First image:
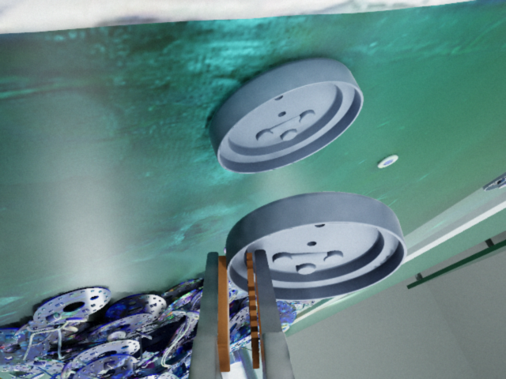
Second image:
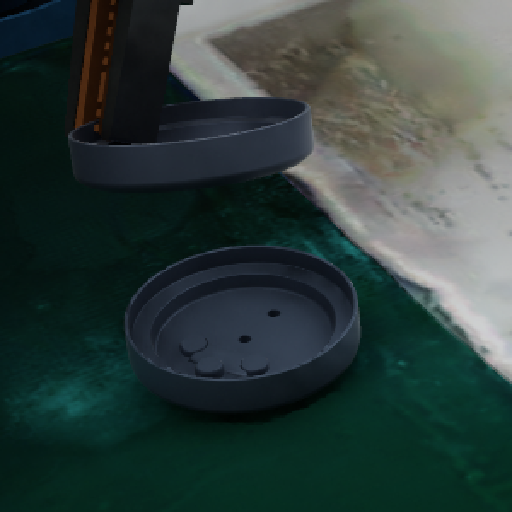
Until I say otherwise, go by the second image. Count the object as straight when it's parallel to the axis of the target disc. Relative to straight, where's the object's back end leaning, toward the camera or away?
It's leaning away from the camera.
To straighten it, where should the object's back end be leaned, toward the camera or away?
It should be leaned toward the camera.
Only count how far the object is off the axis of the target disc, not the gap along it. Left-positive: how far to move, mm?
-7.1 mm
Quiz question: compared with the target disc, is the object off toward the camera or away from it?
Away from it
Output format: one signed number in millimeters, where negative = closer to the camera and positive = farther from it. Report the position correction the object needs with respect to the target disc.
-6.8
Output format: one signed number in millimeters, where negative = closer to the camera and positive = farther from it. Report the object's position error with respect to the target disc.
6.8
